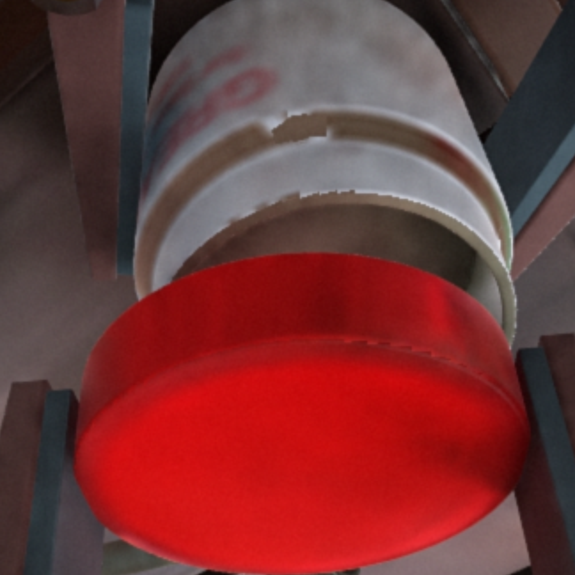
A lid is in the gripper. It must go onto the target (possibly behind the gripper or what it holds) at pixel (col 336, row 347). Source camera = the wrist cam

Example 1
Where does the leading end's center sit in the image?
[300, 399]
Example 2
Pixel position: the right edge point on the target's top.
[518, 323]
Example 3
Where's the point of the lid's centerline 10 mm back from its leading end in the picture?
[304, 464]
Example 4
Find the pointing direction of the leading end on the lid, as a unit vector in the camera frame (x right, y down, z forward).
[-0.08, -0.80, 0.59]
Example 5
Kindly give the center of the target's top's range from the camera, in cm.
12.5 cm
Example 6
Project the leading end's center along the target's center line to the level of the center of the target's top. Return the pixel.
[294, 351]
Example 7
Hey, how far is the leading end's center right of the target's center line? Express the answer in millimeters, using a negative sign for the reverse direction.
-5.9
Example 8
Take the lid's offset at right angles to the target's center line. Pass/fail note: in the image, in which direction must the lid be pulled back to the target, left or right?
Right
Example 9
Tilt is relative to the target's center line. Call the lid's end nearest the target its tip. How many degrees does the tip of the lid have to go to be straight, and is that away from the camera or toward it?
8°, away from the camera
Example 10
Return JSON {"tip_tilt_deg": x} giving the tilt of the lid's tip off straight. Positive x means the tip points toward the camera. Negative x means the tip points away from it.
{"tip_tilt_deg": 8}
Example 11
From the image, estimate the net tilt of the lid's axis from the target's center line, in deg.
9°
